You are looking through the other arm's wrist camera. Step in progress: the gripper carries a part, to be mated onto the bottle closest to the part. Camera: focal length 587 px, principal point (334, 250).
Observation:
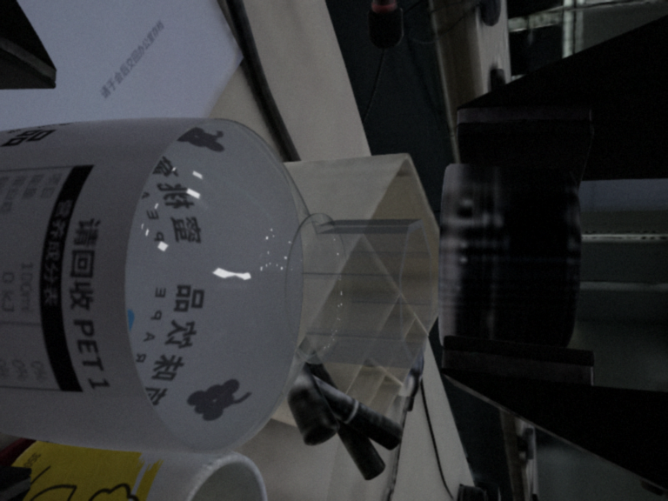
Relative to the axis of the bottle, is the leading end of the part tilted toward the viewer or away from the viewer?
Toward
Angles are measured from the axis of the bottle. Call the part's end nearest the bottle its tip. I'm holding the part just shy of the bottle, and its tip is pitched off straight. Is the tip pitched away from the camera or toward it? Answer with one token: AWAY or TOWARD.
TOWARD
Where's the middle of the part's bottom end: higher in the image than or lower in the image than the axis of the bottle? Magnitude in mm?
Higher, 6.3 mm
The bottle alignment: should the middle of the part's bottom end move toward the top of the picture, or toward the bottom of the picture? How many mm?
Down, 6.3 mm
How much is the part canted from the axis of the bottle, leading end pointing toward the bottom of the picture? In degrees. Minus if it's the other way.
-1
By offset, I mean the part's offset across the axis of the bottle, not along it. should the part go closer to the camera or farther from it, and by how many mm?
closer to the camera, 1.7 mm
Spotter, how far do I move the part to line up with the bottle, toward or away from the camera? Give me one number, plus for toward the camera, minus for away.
+1.7 mm
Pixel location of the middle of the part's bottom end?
(445, 255)
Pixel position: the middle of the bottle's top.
(417, 291)
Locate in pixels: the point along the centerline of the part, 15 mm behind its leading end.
(535, 258)
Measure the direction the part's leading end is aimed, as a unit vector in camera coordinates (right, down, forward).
[-0.97, -0.03, 0.25]
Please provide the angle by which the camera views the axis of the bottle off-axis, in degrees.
77°
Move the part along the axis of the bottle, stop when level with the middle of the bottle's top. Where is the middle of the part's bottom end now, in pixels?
(420, 255)
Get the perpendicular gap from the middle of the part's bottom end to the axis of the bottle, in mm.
6.6 mm
